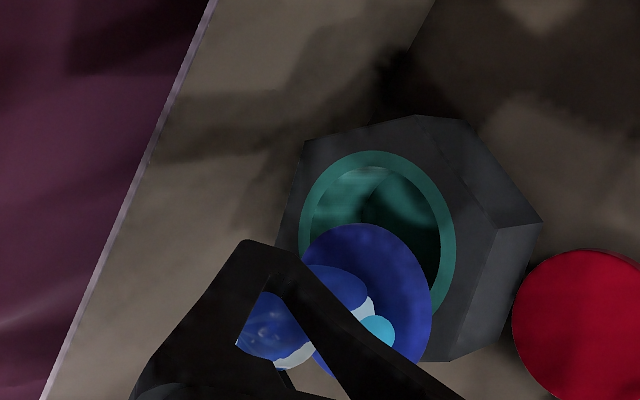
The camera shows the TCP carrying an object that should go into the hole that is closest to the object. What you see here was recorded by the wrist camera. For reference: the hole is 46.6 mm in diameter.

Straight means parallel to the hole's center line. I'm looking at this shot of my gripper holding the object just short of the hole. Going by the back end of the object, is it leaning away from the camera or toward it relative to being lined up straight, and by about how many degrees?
Away from the camera, 5.3°
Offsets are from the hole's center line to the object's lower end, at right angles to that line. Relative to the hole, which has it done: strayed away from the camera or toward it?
toward
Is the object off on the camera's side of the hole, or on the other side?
the camera's side
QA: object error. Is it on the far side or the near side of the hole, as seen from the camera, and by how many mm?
Near side, 3.5 mm
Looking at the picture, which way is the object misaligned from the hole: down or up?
Down
